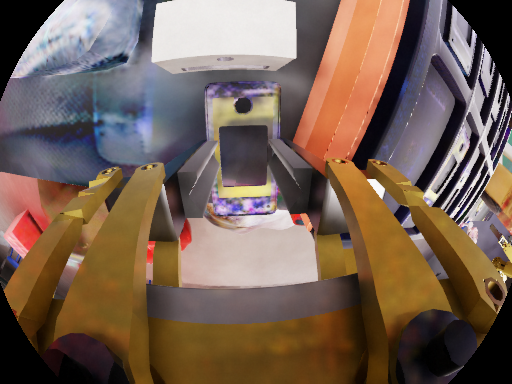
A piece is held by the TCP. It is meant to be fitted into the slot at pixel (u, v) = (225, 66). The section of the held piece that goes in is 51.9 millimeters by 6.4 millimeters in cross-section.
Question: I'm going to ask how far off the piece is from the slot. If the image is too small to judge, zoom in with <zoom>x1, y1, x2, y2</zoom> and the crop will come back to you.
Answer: <zoom>120, 10, 360, 250</zoom>
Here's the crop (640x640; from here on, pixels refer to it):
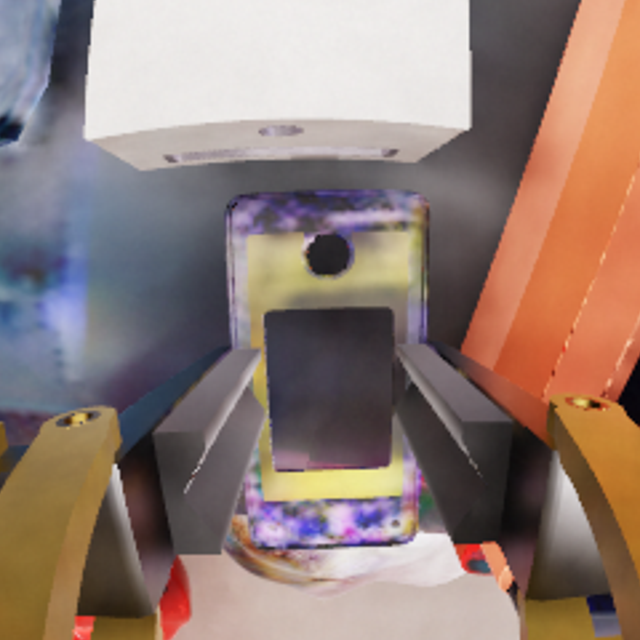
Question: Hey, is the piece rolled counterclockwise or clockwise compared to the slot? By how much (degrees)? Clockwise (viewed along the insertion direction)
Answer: counterclockwise, 5°
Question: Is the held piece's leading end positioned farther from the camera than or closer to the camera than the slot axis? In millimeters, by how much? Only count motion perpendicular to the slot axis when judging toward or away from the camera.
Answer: Unclear from this view: probably between 3.0 mm closer and 10.0 mm farther. A closer look or another angle would help.
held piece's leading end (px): (327, 191)
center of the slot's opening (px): (280, 151)
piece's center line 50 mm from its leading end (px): (330, 376)
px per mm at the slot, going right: 4.0
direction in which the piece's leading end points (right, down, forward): [0.00, -0.90, -0.44]
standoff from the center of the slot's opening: 11.0 mm
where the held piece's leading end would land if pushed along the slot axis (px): (327, 151)
